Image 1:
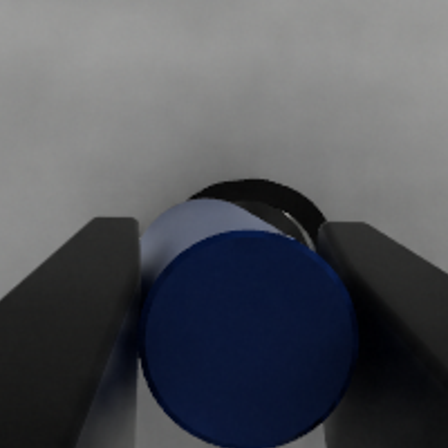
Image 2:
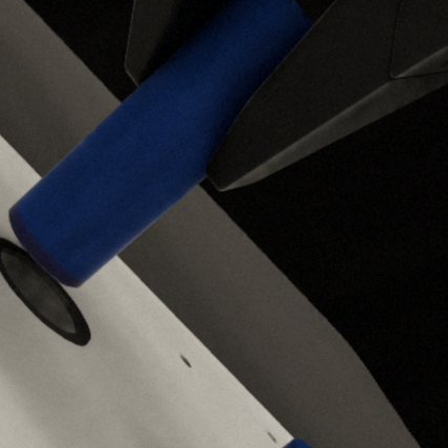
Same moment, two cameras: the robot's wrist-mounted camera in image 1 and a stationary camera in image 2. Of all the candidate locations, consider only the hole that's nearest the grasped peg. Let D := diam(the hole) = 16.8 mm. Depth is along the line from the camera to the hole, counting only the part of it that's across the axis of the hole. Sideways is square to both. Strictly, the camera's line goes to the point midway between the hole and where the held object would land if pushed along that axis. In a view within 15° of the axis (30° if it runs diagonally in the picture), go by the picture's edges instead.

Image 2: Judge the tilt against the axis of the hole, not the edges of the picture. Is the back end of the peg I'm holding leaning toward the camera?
Yes.

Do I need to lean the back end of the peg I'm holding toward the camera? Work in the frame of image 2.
No.

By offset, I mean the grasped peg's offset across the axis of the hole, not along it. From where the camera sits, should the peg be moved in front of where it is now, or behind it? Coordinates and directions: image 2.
in front

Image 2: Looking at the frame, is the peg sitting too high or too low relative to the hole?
Too high

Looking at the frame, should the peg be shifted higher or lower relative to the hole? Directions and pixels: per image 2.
Lower

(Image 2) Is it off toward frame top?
Yes
